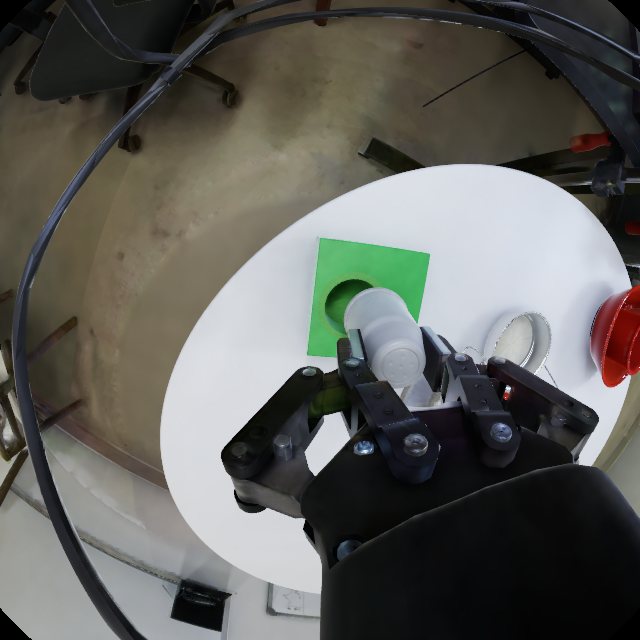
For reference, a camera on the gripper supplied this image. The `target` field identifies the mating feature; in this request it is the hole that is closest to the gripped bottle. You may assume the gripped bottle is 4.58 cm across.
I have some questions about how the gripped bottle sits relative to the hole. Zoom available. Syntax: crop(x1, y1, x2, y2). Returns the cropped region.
crop(290, 250, 450, 410)
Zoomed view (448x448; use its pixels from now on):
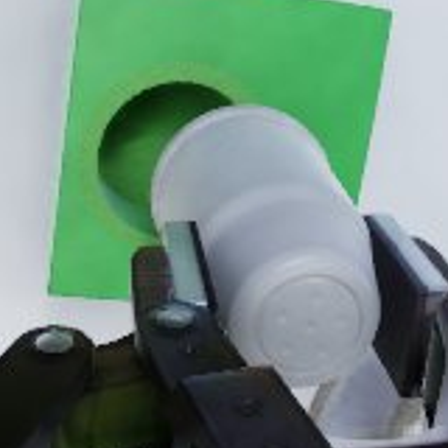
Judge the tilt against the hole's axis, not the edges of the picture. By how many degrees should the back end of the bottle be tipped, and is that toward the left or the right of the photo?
5°, toward the right.
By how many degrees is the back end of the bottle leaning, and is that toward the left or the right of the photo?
5°, toward the left.
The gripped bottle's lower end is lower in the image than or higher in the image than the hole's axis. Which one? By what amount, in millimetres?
1 mm higher
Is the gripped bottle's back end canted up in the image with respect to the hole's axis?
no
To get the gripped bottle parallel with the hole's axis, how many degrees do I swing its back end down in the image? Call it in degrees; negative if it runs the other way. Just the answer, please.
-2
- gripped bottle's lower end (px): [240, 192]
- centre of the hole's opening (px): [178, 162]
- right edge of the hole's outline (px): [256, 160]
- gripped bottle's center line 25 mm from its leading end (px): [259, 228]
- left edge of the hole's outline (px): [96, 163]
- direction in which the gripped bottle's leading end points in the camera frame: [0.01, -0.33, 0.95]
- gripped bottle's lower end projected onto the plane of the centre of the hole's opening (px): [212, 158]
